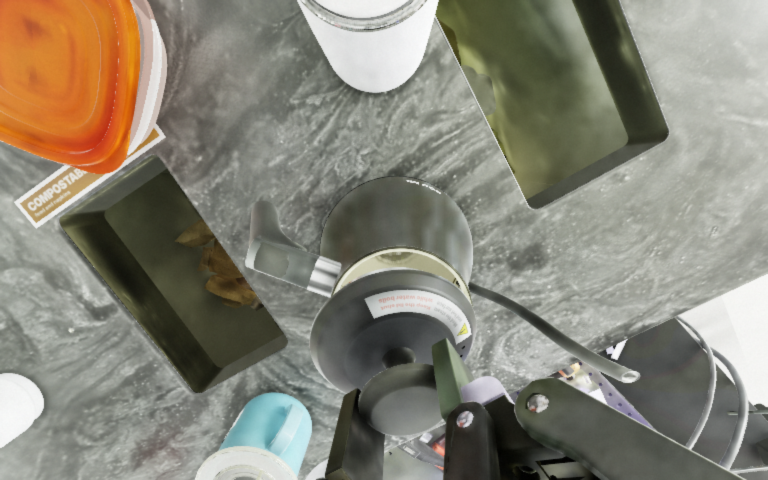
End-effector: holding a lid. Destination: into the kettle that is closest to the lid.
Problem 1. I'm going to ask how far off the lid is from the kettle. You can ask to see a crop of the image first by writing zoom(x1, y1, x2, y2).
zoom(230, 150, 510, 430)
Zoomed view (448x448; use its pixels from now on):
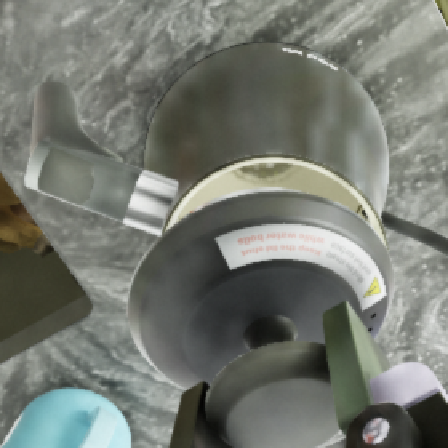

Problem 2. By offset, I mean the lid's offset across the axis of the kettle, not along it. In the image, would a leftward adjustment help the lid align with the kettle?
No

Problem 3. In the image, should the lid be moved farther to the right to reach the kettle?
Yes

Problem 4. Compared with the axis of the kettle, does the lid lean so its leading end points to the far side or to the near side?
near side

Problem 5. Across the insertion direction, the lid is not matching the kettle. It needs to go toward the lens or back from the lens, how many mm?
Back from the lens, 4 mm.

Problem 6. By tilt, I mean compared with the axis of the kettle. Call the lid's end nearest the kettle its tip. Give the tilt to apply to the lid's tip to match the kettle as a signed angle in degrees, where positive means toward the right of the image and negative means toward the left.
+8°

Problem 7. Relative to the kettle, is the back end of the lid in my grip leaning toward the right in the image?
Yes

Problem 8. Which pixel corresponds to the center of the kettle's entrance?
(273, 267)

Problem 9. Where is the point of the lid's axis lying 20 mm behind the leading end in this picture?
(268, 327)

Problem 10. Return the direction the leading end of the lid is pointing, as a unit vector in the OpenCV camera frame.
[-0.13, -0.46, 0.88]

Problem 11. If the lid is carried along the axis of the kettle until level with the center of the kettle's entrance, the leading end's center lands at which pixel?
(258, 258)

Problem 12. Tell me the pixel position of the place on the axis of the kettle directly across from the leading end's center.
(274, 287)
